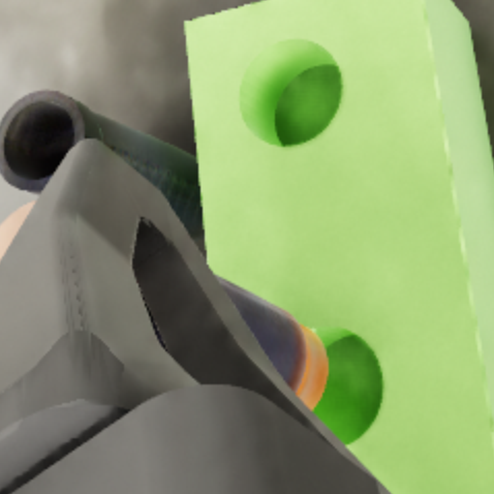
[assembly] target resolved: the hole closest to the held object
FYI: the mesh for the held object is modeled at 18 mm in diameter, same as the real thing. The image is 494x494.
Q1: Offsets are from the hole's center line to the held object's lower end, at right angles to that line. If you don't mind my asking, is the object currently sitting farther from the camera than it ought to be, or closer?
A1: farther
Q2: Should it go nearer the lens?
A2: Yes
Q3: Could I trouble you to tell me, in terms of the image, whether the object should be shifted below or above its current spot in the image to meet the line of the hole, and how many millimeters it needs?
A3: Below, 1 mm
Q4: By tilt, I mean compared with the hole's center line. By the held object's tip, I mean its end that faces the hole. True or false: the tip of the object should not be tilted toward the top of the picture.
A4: False
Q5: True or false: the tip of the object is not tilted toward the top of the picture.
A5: True
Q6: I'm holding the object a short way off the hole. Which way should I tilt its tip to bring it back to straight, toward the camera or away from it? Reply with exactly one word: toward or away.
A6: away
